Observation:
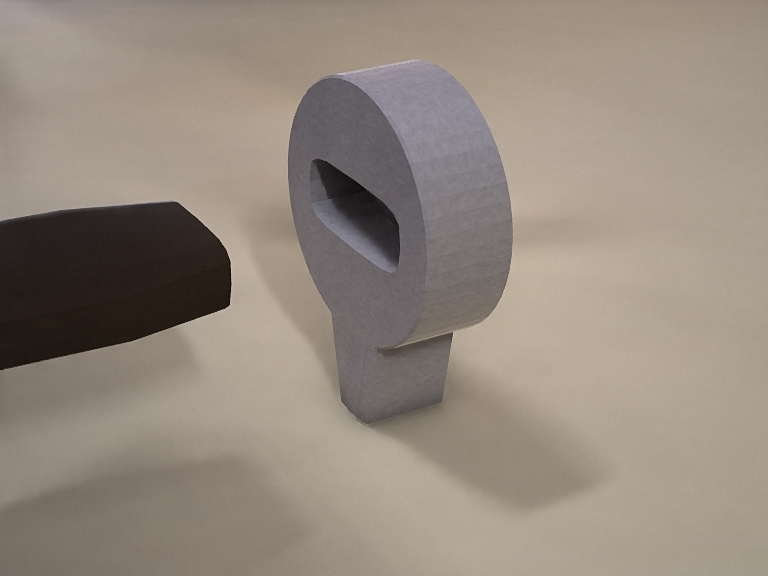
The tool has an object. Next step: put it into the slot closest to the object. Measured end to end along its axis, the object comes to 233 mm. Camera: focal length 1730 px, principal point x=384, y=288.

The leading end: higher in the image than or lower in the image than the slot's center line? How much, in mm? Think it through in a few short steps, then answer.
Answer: Leading end at x=199, y=252, slot at x=353, y=214
Gap along the axis ≈ 32.9 mm
Pushed straight in, it lands at x=353, y=217
Its miss has a component of 2.9 px down in the image
Scale that way ≈ 5.17 px/mm
Offset = 2.9 / 5.17 = 0.6 mm
Answer: lower, 0.6 mm
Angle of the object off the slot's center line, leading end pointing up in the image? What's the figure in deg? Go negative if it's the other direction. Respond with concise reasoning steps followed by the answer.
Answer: Leading end at x=199, y=252
20 mm back along its center line: x=99, y=273
If it were straight, that would be at x=98, y=276
The difference has a component of 1.9 px up in the image
At about 5.59 px/mm, that's 1.9 / 5.59 = 0.3 mm
Its rear end leans asin(0.3 / 20) = 1° that way, so its leading end points down in the image
Answer: -1
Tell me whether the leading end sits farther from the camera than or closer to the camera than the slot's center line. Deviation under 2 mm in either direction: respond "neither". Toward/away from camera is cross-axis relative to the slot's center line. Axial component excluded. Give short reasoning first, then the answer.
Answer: Leading end at x=199, y=252, slot at x=353, y=214
Gap along the axis ≈ 32.9 mm
Pushed straight in, it lands at x=353, y=217
Its miss has a component of 0.2 px farther from the camera
Scale that way ≈ 2.39 px/mm
Offset = 0.2 / 2.39 = 0.1 mm
Answer: neither
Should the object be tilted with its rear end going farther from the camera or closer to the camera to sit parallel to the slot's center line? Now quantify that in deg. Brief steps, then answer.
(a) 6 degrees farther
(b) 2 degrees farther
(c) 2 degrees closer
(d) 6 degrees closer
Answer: Leading end at x=199, y=252
20 mm back along its center line: x=99, y=273
If it were straight, that would be at x=98, y=276
The difference has a component of 1.3 px closer to the camera
At about 1.84 px/mm, that's 1.3 / 1.84 = 0.7 mm
Its rear end leans asin(0.7 / 20) = 2° that way, so its leading end points farther from the camera
Answer: b
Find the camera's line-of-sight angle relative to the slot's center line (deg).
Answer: 62 degrees
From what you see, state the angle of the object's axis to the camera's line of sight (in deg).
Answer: 66 degrees
